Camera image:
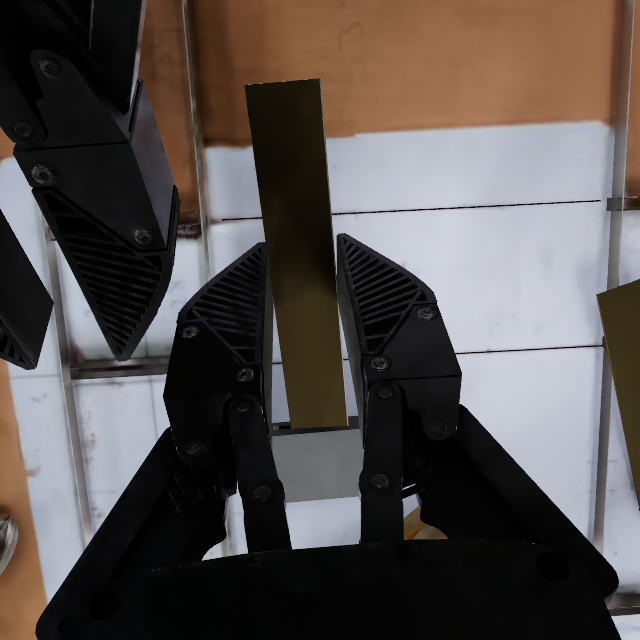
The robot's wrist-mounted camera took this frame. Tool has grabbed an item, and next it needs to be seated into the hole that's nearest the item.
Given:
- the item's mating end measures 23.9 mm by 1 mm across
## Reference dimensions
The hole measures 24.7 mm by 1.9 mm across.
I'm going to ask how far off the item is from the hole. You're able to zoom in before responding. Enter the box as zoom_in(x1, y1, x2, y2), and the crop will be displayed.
zoom_in(180, 260, 450, 530)
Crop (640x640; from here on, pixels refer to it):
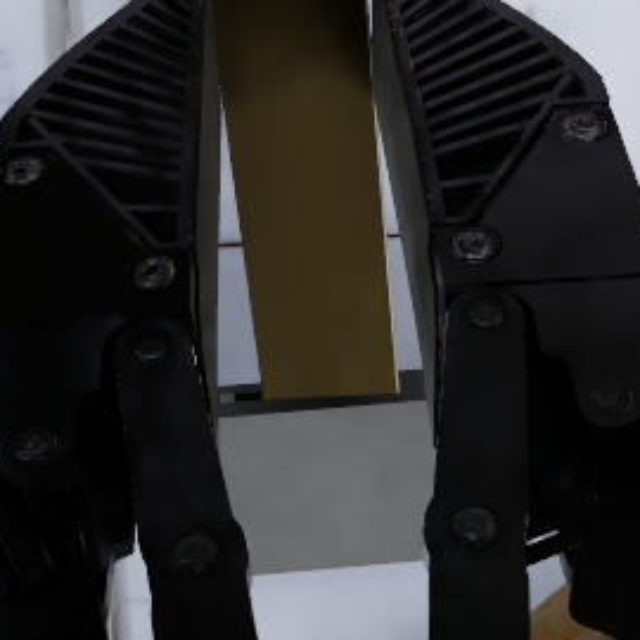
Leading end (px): (331, 395)
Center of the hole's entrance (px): (302, 391)
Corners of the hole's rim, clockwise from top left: (233, 394), (370, 382), (371, 389), (233, 401)
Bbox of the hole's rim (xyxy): [233, 382, 371, 401]
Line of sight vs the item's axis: 52°
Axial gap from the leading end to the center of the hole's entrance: 4.4 mm
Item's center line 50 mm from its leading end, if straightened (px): (313, 162)
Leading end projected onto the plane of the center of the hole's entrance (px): (332, 412)

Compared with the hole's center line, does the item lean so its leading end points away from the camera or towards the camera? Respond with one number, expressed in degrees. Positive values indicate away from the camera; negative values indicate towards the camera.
-8

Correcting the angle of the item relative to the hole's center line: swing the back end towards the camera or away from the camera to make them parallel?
Towards

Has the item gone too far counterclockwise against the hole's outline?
No

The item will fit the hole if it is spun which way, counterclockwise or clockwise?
counterclockwise

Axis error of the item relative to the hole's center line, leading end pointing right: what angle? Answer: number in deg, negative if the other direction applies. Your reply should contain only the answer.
1

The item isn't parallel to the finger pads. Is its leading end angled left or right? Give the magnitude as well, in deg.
Right, 2°

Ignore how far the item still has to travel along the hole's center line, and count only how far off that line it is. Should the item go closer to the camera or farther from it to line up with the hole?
Farther

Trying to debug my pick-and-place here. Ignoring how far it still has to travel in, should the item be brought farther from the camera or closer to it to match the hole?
Farther

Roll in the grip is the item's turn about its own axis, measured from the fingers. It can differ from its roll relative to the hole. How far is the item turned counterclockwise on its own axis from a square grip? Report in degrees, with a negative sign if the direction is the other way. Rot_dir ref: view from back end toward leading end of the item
-5

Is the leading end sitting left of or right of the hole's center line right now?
Right
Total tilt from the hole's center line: 8°
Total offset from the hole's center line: 7.7 mm
